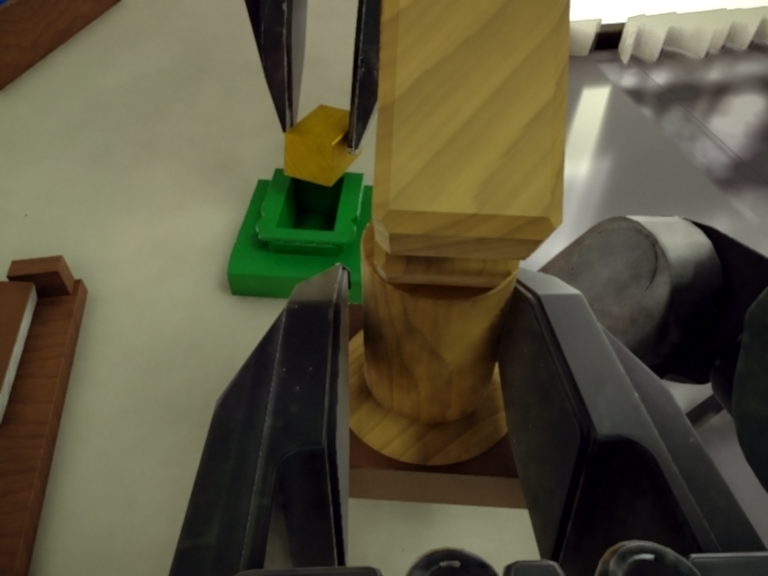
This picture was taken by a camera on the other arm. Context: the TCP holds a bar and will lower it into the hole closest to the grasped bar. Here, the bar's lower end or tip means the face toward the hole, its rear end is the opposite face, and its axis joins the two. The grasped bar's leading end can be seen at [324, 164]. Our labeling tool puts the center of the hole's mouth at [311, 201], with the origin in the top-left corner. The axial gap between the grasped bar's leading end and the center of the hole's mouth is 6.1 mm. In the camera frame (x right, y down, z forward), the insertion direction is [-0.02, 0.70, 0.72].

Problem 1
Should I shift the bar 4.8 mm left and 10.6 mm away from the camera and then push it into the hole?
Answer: No. That move goes the wrong way. Tilt the bar's rear end 5° left and 7° toward the camera, pivoting on its lower end. Twist it 16° counterclockwise, as seen from its rear end. Move the bar 4.8 mm left and 10.6 mm toward the camera. Then push it straight in.
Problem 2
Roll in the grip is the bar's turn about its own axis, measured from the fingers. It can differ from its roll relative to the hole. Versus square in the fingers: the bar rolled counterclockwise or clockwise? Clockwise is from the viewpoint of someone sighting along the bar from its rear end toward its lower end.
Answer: Clockwise
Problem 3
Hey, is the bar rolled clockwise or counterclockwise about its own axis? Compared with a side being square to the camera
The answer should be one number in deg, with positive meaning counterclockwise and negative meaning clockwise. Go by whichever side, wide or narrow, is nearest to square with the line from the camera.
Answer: -23
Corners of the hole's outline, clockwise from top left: [291, 174], [345, 177], [334, 231], [275, 228]
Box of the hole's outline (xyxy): [275, 174, 345, 231]
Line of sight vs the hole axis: 53°
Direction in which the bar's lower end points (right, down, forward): [-0.10, 0.78, 0.62]
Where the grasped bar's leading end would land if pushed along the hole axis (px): [325, 180]
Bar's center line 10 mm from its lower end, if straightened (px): [322, 137]
